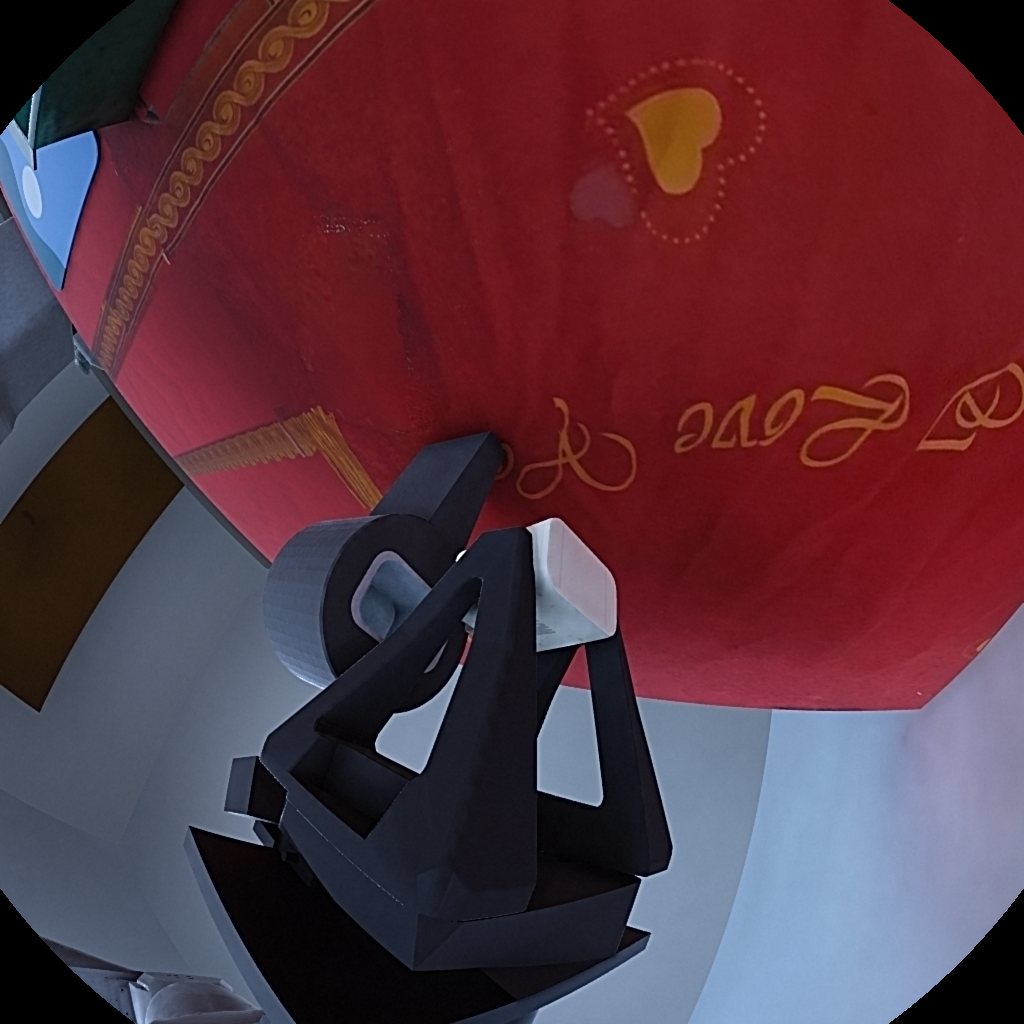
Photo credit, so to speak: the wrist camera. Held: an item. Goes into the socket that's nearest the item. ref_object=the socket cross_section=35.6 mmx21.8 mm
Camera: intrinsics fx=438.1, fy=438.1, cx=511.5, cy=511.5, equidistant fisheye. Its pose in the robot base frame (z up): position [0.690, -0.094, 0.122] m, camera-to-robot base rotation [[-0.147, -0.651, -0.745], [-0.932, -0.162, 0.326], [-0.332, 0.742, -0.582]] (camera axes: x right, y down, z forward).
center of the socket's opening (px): [407, 615]
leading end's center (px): [453, 615]
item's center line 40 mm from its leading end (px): [566, 585]
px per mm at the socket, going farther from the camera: 2.4
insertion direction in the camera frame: [-0.83, 0.07, 0.56]
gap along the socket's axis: 10.8 mm
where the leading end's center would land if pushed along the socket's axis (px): [428, 612]
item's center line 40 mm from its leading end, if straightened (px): [572, 625]
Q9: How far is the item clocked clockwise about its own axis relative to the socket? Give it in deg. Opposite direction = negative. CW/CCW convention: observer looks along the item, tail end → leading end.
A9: -5
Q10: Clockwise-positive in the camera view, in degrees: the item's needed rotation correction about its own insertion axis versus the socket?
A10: 5°
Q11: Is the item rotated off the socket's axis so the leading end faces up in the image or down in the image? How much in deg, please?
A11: down, 15°
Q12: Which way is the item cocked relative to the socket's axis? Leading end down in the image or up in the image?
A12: down
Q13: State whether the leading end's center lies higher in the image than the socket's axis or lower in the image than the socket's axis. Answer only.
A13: higher
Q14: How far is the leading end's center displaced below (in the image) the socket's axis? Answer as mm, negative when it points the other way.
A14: -1.8
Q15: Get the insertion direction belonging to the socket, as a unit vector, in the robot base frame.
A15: [-0.34, 0.94, 0.00]
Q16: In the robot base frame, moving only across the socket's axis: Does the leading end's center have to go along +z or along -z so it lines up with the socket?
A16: +z
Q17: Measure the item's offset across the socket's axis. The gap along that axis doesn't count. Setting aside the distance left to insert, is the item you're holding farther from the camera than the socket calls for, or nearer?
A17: Farther
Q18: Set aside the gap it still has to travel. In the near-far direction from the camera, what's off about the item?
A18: It's too far from the camera.
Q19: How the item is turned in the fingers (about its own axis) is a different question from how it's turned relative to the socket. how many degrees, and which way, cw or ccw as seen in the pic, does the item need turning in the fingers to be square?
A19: 2° ccw
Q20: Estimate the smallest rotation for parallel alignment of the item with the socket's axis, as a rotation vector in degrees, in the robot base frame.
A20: [-11, -4, -10]
